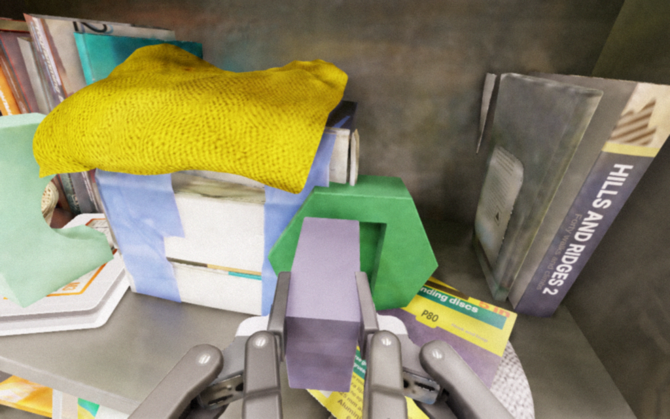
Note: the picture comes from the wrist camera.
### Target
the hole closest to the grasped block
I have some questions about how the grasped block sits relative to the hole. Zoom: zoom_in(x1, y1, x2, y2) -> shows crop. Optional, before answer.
zoom_in(190, 110, 470, 390)
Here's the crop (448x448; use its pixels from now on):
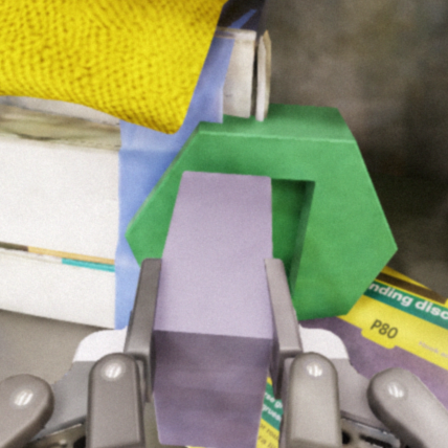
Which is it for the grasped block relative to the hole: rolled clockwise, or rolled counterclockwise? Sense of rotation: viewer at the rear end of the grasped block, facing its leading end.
Counterclockwise
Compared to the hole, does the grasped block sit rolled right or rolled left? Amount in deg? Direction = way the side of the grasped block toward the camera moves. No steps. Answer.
Left, 2°
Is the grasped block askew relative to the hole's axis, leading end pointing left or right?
Right
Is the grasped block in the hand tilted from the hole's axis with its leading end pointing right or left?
Right
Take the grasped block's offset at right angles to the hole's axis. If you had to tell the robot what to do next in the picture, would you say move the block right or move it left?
I'd say move it right.
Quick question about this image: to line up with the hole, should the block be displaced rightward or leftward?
It should be displaced rightward.
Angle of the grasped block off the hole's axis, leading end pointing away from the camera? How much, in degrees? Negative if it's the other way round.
-6
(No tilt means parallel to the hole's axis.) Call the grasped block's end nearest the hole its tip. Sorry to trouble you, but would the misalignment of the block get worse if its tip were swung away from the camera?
No
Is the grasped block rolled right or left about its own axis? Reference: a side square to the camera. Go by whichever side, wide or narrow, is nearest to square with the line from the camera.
Left
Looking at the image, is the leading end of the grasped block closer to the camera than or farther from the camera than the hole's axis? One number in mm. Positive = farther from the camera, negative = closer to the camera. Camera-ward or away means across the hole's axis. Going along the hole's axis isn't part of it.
-20
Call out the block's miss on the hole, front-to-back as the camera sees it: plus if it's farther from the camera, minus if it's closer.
-20 mm
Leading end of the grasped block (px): [224, 236]
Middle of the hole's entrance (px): [263, 243]
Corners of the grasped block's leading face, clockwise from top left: [182, 170], [271, 176], [258, 290], [186, 285]
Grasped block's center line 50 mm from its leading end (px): [214, 333]
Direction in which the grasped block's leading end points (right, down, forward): [0.06, -0.58, 0.81]
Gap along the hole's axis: 18 mm
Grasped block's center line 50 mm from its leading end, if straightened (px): [224, 324]
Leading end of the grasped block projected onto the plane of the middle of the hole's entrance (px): [224, 213]
